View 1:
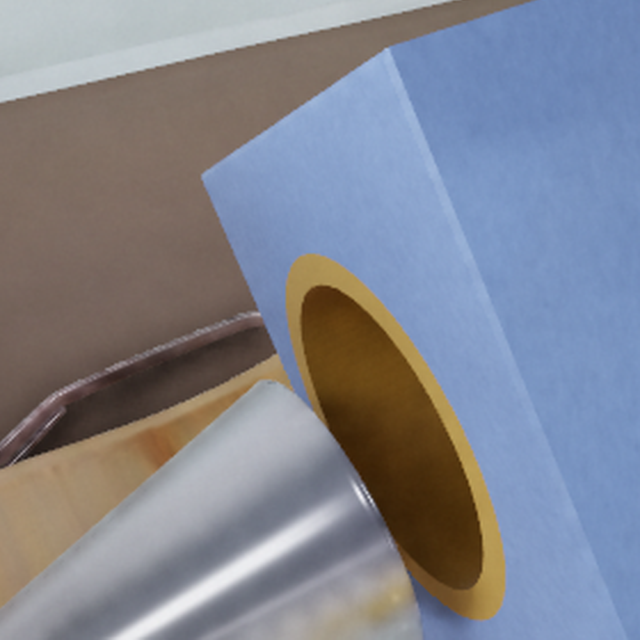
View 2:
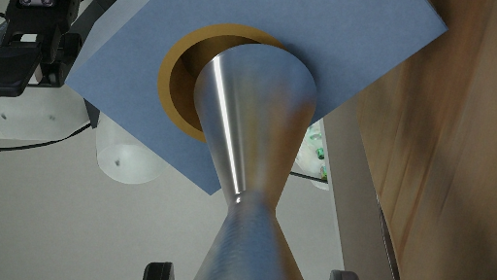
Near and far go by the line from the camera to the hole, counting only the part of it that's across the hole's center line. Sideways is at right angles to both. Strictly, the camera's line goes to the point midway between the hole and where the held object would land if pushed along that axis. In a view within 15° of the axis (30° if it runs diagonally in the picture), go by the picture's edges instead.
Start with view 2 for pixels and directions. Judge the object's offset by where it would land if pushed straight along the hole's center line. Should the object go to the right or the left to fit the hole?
It should go to the left.
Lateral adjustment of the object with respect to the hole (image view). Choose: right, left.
Left
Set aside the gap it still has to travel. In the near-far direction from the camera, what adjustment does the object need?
Move it farther from the camera.
